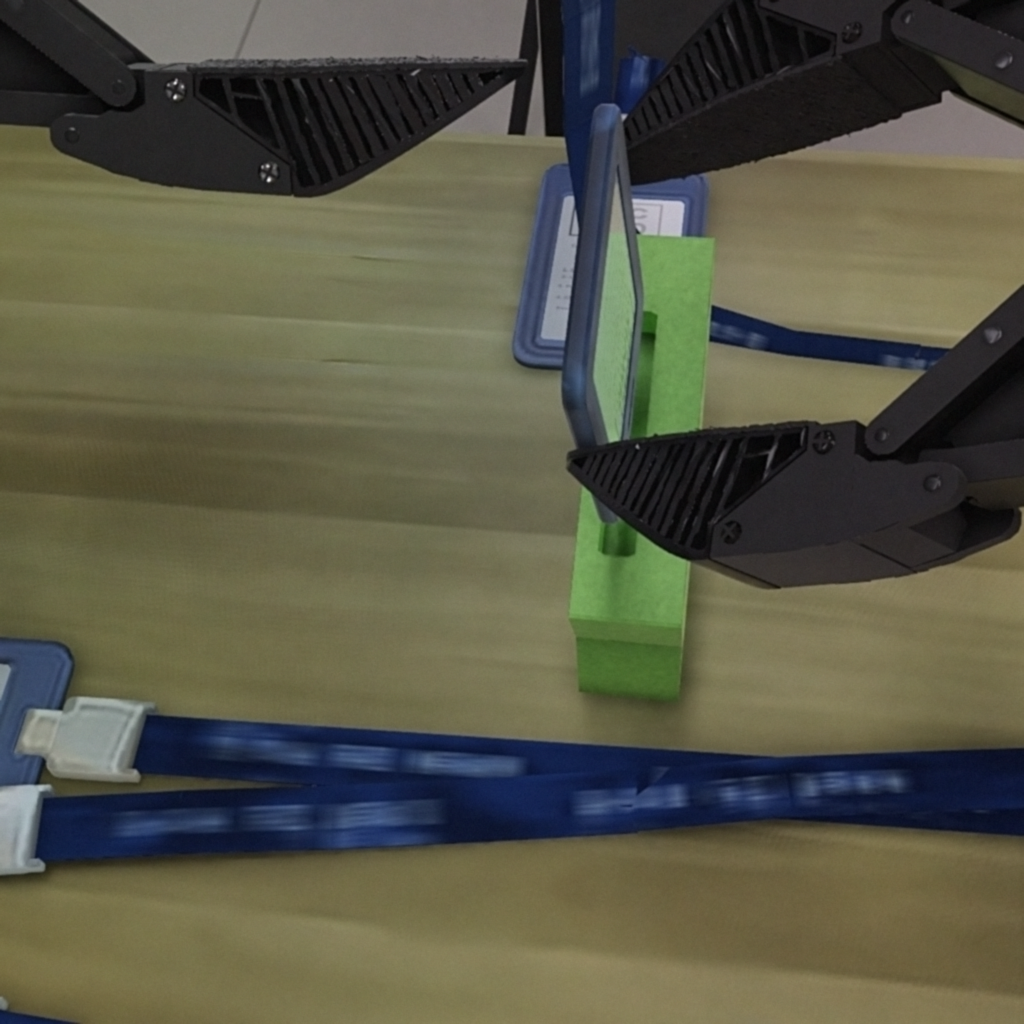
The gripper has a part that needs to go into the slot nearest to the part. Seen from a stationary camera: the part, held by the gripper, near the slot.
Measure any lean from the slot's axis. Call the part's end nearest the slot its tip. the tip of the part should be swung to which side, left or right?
left
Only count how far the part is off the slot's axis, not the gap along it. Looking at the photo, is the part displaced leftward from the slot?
Yes
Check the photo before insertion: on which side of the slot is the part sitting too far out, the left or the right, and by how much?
The left, 0.6 mm
